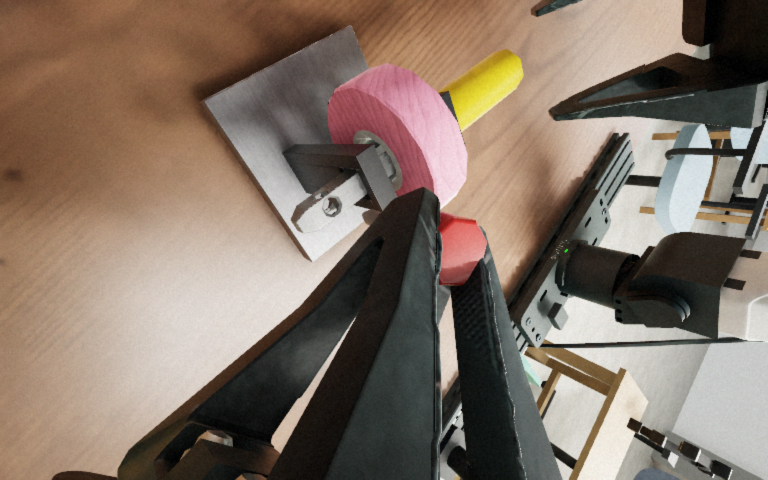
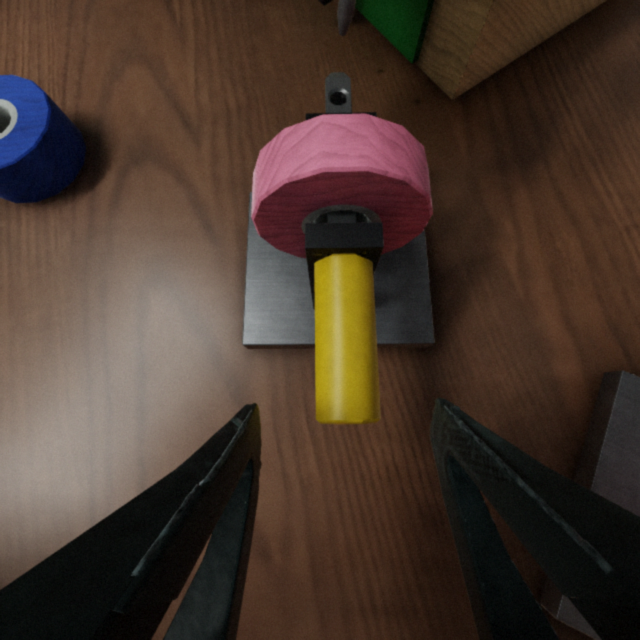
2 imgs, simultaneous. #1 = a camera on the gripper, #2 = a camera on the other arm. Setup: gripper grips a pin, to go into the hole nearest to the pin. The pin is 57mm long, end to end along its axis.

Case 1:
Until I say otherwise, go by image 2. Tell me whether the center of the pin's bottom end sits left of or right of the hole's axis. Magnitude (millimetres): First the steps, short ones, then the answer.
Leading end at (342, 34), hole at (338, 96)
Gap along the axis ≈ 25.4 mm
Pushed straight in, it lands at (339, 96)
Its miss has a component of 1.2 px right
Scale that way ≈ 2.34 px/mm
Offset = 1.2 / 2.34 = 0.5 mm
Answer: Right, 0.5 mm

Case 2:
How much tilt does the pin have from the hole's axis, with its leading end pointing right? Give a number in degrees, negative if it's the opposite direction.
-7

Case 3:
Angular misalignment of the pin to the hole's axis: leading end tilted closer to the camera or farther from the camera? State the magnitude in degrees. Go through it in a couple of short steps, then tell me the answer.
If it were straight, the pin would be seen about 53° from end-on
It's seen about 64° from end-on
Its back end leans 64 - 53 = 11° farther from the camera, so its leading end points closer to the camera
Answer: Closer, 11°
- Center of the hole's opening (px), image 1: (332, 206)
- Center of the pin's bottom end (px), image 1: (364, 214)
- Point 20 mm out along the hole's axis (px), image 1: (357, 213)
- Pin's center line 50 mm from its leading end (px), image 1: (441, 246)
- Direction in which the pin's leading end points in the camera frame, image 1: [-0.41, -0.21, 0.89]
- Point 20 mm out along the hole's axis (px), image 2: (340, 49)
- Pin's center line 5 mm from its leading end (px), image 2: (344, 17)
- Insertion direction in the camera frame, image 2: [0.02, 0.24, 0.97]
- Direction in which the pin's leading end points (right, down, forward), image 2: [-0.11, 0.40, 0.91]
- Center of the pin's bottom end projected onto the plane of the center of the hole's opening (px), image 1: (331, 205)

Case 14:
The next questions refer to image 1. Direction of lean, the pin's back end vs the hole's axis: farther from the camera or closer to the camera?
Closer
